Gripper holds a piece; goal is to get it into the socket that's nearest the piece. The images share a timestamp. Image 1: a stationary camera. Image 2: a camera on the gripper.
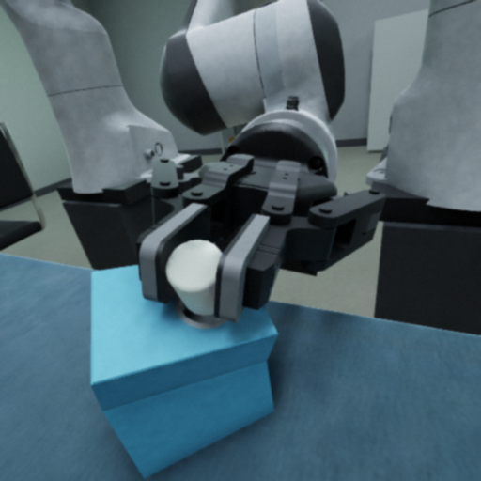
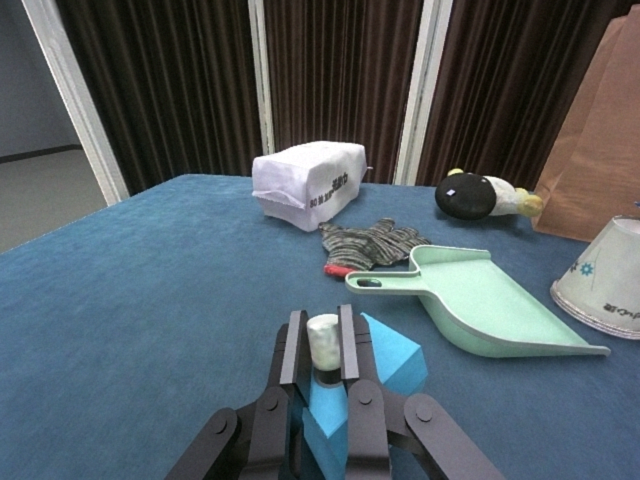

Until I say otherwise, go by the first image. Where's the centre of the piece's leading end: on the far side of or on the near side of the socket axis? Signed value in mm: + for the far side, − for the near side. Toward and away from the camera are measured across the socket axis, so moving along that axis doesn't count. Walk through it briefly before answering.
The first image: leading end at (207, 292), socket at (205, 301)
The second image: leading end at (330, 361), socket at (333, 368)
Let g be the gap along the axis, d the offset away from the first image's camera, and s the offset to the right in the first image
s ≈ 0.3 mm
In the first image it looks 3.3 mm out along the axis: 0.6 g + 0.8 d = 3.3
In the second image it looks 3.3 mm out along the axis: 0.69 g - 0.72 d + 0.05 s = 3.3
Solving: g = 5.1 mm, d = 0.3 mm
So: 0.3
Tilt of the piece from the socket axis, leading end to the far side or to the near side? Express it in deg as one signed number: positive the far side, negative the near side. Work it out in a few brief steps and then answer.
Leading end at (207, 292)
20 mm back along its center line: (195, 265)
If it were straight, that would be at (211, 251)
The difference has a component of 13.1 px to the near side
At about 2.33 px/mm, that's 13.1 / 2.33 = 5.6 mm
Its rear end leans asin(5.6 / 20) = 16° that way, so its leading end points to the far side
So: 16
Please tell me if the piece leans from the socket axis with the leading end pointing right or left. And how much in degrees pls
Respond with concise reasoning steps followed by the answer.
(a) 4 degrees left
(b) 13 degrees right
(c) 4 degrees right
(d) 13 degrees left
Leading end at (207, 292)
20 mm back along its center line: (195, 265)
If it were straight, that would be at (211, 251)
The difference has a component of 14.5 px left
At about 3.32 px/mm, that's 14.5 / 3.32 = 4.4 mm
Its rear end leans asin(4.4 / 20) = 13° that way, so its leading end points right
So: b
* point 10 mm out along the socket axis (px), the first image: (207, 283)
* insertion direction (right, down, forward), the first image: [-0.15, 0.75, 0.65]
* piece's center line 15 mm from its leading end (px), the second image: (325, 332)
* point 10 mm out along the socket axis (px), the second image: (327, 353)
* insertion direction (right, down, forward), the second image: [0.33, 0.88, 0.35]
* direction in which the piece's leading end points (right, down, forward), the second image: [0.16, 0.99, 0.04]
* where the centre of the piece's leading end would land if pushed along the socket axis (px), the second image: (333, 368)
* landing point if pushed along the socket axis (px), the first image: (206, 300)
